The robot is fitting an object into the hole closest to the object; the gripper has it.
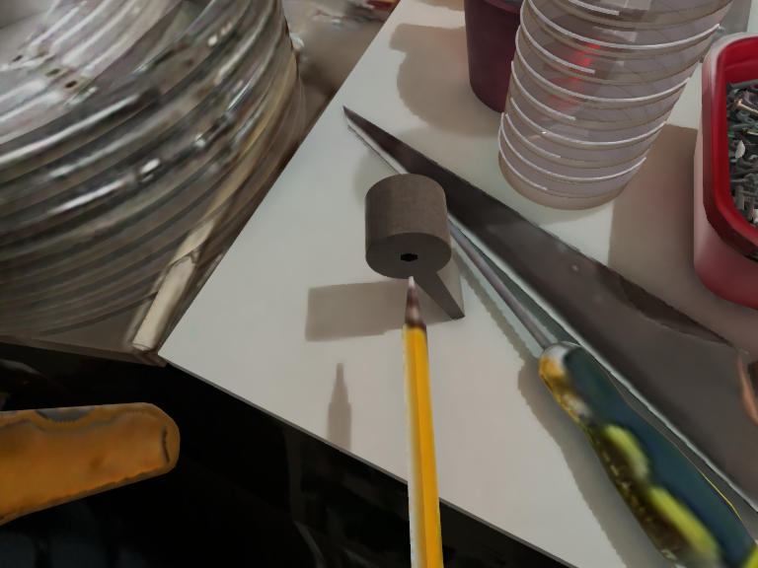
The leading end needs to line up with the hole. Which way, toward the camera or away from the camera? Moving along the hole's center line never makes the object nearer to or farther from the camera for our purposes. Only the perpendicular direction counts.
away

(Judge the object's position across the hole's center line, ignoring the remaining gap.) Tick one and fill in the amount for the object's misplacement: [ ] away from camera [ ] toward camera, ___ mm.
Toward camera, 6.0 mm

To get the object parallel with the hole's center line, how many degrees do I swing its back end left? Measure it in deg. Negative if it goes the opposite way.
-1

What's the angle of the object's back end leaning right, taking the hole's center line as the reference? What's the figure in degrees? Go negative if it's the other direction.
-1

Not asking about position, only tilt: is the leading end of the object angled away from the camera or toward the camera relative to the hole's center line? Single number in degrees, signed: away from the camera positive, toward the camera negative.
0
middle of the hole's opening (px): [408, 257]
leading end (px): [411, 277]
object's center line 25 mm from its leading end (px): [414, 330]
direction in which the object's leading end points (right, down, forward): [-0.02, -0.87, 0.50]
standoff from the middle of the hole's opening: 14.0 mm
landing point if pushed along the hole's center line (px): [409, 250]
